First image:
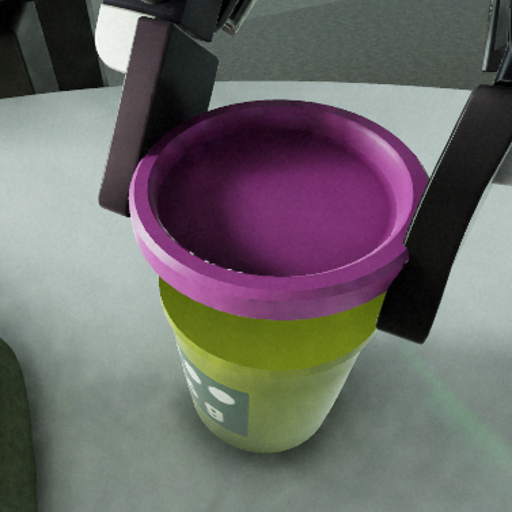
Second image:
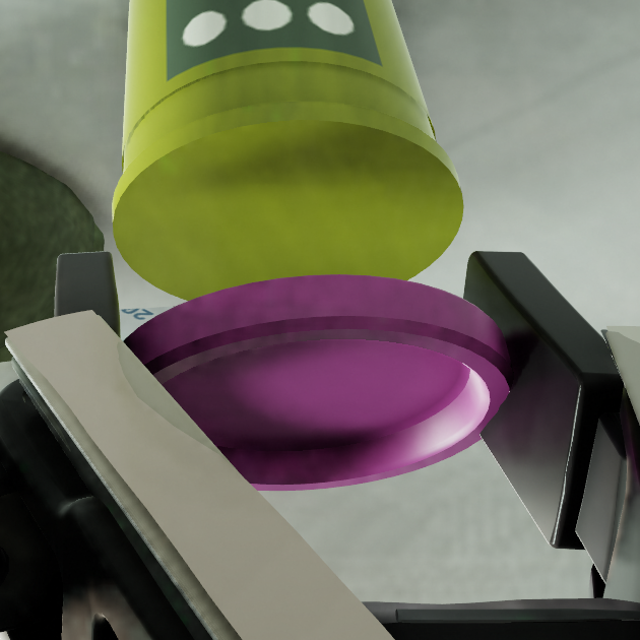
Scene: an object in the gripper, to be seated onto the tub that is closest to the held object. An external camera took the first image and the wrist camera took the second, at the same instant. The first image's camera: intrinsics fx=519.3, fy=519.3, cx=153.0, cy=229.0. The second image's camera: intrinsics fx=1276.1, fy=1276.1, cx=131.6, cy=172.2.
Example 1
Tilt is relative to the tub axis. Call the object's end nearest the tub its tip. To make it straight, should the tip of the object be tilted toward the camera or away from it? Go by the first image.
The tip should be tilted 2° toward the camera.
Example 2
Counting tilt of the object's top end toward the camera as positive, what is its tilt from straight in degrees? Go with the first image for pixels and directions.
2°
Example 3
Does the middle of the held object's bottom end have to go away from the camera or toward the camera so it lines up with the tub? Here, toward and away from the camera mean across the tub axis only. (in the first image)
away
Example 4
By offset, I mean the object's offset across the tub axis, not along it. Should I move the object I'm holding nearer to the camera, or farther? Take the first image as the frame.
I should move it farther.
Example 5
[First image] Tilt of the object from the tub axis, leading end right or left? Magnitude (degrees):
left, 1°
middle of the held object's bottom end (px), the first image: [271, 204]
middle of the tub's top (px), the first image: [269, 270]
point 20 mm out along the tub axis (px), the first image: [271, 198]
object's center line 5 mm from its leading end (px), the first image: [272, 183]
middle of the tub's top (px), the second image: [286, 227]
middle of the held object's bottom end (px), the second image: [302, 372]
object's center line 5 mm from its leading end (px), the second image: [307, 409]
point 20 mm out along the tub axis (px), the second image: [298, 361]
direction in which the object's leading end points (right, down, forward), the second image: [-0.03, -0.82, 0.56]
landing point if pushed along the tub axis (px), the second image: [290, 235]
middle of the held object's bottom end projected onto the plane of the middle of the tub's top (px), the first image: [268, 279]
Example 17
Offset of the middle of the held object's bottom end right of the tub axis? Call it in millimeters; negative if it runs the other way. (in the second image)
0.5
